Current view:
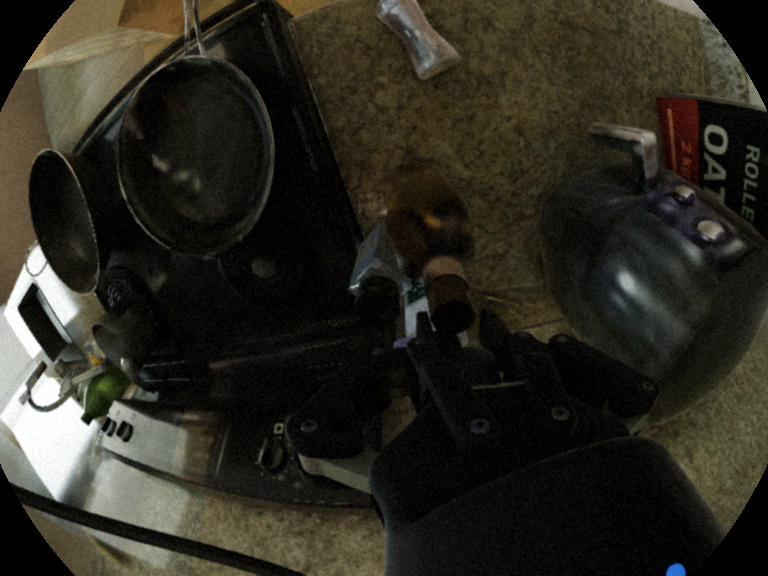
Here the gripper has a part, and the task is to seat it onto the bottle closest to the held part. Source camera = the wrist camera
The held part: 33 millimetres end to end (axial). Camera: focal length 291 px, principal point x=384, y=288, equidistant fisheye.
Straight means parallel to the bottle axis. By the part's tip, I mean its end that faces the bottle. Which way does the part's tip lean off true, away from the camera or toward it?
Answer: Toward
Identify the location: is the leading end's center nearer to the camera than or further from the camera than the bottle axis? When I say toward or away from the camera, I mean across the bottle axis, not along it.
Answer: Further
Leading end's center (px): x=465, y=365
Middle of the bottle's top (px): x=453, y=318
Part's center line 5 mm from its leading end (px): x=466, y=372
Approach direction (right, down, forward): [0.04, -0.54, 0.84]
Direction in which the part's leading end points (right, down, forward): [0.02, -0.60, 0.80]
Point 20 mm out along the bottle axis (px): x=459, y=343
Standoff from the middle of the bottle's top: 25.7 mm
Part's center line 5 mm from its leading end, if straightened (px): x=466, y=372
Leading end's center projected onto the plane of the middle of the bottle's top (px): x=457, y=331
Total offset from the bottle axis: 10.4 mm
